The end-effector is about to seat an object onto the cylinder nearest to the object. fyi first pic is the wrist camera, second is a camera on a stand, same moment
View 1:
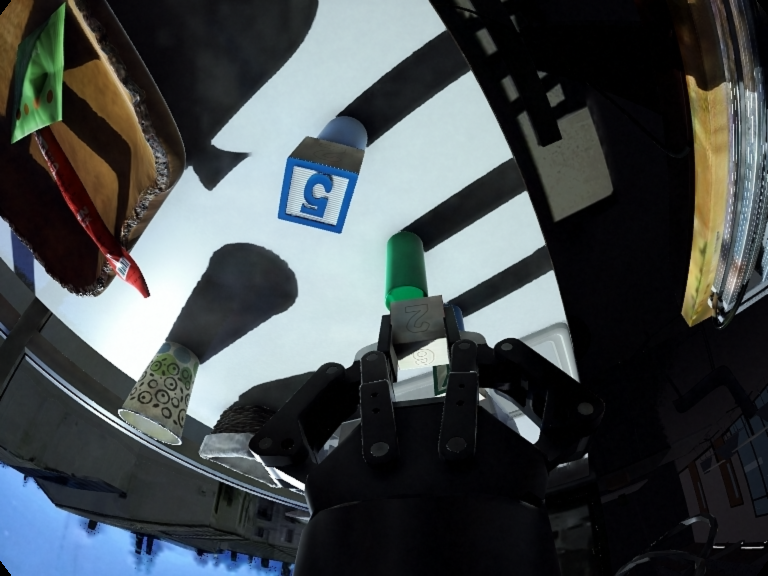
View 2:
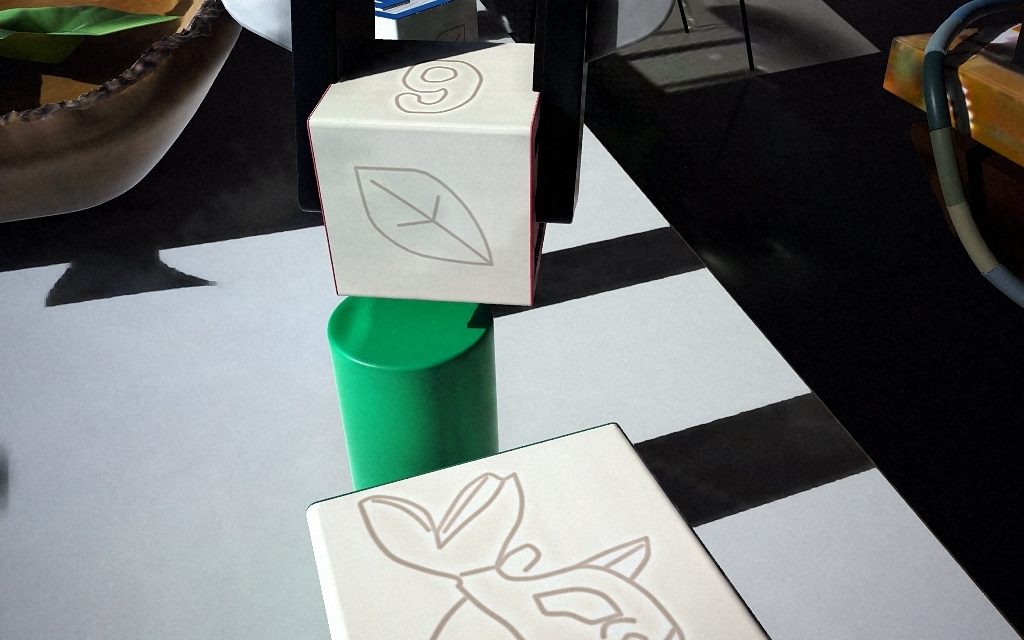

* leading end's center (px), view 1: [418, 312]
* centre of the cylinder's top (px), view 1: [406, 302]
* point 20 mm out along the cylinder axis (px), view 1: [407, 325]
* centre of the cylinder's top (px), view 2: [410, 316]
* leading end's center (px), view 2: [450, 249]
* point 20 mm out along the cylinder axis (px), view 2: [400, 212]
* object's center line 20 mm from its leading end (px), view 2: [443, 140]
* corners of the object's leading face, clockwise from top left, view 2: [379, 198], [549, 207], [534, 309], [336, 298]
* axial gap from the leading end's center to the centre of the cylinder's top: 12.4 mm
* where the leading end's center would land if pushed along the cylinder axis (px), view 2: [454, 312]
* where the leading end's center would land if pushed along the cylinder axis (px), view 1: [417, 298]
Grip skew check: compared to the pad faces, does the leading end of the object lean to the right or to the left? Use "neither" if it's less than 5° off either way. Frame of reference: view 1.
neither
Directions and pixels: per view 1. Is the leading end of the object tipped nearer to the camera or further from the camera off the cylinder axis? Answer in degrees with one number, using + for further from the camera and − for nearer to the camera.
-5
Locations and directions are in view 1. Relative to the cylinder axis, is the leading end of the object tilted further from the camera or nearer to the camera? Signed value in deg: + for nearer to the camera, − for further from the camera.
5
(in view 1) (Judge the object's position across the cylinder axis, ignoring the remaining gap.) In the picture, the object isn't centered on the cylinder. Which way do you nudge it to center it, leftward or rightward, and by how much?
Leftward, 7.0 mm
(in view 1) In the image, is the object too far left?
No
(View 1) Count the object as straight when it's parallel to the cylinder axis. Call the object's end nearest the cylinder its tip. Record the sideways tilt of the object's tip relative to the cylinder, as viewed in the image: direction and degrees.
Left, 2°
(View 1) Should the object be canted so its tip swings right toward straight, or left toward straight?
Right
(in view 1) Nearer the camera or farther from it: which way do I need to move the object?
Farther from it.
